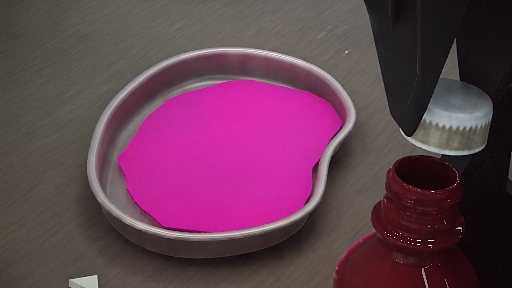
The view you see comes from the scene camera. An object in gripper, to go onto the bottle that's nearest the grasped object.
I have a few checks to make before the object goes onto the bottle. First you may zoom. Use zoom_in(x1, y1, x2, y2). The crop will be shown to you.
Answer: zoom_in(322, 40, 512, 230)
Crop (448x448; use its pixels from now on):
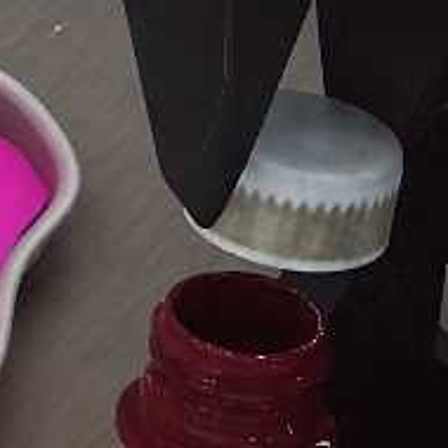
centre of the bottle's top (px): [245, 313]
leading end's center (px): [285, 222]
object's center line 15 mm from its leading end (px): [304, 131]
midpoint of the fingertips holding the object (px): [266, 184]
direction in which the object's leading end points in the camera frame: [-0.12, 0.88, 0.47]
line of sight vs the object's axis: 63.9 degrees
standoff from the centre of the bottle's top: 12 mm
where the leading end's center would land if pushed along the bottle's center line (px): [272, 292]
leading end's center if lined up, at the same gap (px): [257, 243]
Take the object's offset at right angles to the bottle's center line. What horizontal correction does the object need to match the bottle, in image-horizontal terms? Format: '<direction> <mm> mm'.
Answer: left 3 mm
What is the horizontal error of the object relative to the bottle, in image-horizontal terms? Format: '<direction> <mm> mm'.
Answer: right 3 mm
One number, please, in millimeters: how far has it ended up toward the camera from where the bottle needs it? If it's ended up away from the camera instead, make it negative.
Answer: -7 mm
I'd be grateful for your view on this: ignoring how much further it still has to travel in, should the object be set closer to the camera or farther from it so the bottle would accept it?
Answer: closer
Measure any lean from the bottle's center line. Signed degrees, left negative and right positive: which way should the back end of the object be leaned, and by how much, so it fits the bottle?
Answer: -1.7°
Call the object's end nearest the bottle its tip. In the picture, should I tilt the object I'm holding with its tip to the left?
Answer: No
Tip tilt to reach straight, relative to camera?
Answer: 3.5° away from the camera.
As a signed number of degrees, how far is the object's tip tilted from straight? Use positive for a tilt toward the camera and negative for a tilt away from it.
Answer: +3.5°
